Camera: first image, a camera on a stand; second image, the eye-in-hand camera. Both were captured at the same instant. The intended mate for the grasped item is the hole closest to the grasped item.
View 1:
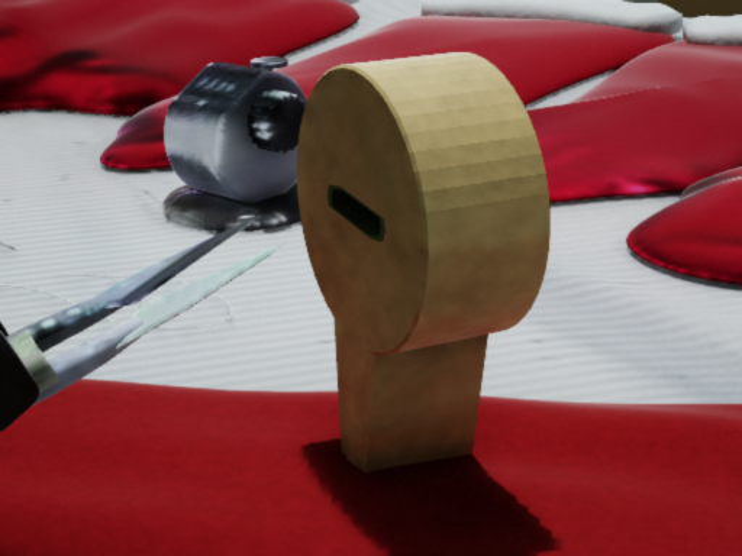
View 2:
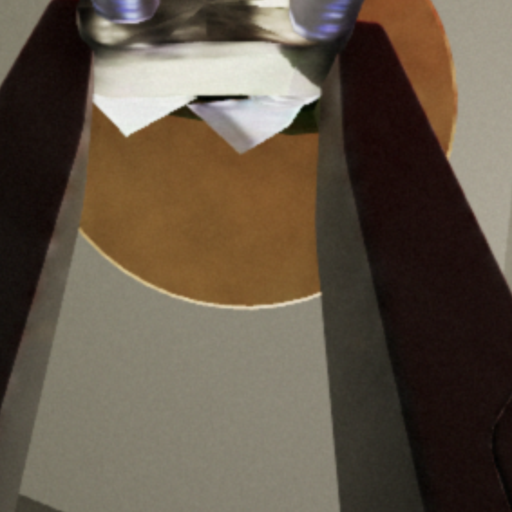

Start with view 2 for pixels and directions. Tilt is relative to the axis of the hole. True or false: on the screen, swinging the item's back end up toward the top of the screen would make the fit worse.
True

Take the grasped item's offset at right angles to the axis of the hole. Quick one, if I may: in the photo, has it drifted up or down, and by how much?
Down, 1.2 mm

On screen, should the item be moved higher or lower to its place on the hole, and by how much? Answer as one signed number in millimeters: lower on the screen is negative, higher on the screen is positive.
+1.2 mm

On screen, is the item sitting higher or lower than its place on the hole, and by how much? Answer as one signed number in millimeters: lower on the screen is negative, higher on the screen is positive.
-1.2 mm

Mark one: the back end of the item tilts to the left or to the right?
right

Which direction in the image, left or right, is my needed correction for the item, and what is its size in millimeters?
Right, 7.2 mm

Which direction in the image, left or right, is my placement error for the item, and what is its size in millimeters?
Left, 7.2 mm

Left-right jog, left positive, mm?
-7.2 mm
